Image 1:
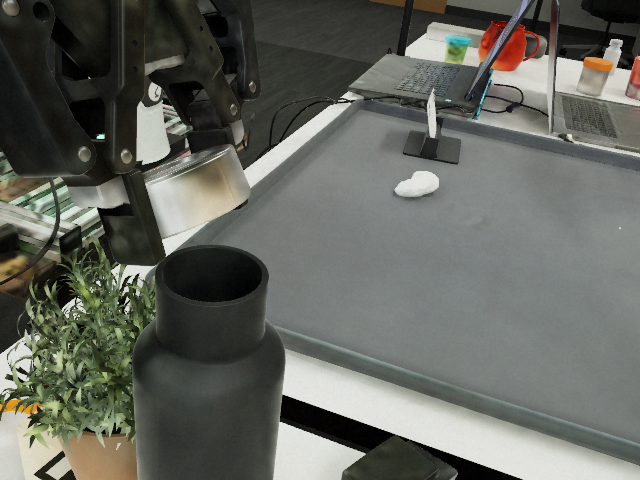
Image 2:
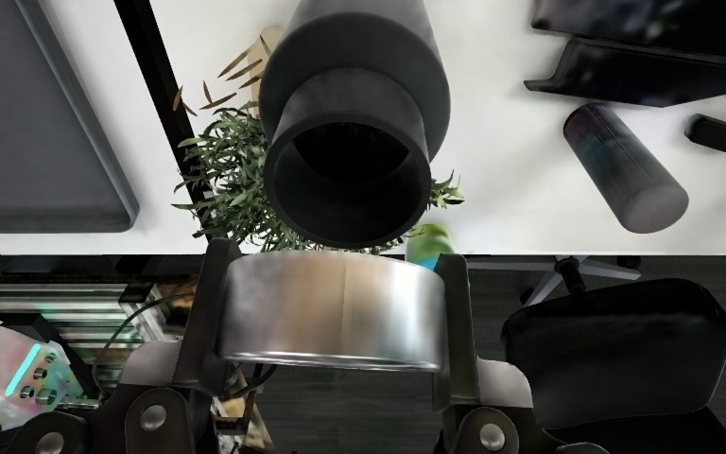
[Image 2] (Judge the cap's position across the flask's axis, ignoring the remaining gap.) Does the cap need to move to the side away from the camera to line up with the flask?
No

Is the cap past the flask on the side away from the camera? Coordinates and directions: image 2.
Yes

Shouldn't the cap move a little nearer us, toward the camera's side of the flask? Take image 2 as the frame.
Yes

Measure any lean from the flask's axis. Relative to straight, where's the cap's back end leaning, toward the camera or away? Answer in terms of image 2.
It's leaning away from the camera.

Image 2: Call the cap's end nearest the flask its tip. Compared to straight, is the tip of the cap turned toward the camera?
Yes
